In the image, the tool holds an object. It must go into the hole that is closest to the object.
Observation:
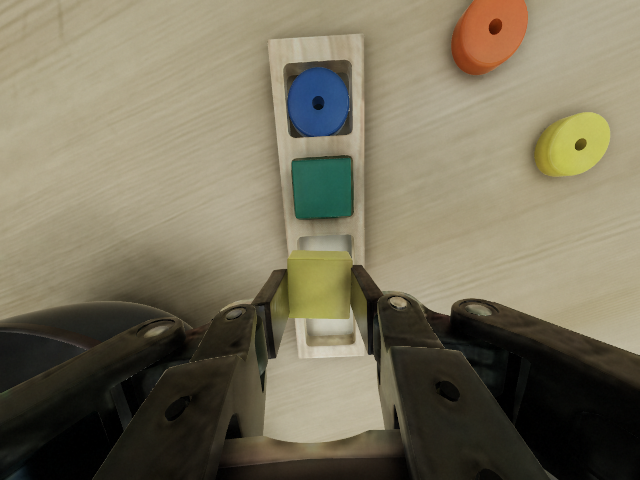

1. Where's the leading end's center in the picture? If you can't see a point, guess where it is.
(319, 277)
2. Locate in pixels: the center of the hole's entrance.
(326, 262)
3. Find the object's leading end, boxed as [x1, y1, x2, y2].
[291, 249, 348, 303]
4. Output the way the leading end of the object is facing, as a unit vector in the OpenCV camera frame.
[0.00, -0.19, 0.98]
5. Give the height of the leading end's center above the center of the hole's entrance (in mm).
25.9 mm
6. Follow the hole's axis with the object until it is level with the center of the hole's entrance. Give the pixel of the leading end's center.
(319, 261)
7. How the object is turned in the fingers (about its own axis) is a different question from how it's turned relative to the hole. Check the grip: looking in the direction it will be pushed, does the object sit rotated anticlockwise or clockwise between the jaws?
It sits rotated clockwise between the jaws.
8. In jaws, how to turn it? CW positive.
-5°
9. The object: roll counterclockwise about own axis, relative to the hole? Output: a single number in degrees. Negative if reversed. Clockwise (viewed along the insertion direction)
-4
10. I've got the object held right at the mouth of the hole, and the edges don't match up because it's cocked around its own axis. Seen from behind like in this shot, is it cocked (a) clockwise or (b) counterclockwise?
a
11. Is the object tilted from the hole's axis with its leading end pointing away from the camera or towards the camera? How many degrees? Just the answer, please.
Away, 2 degrees
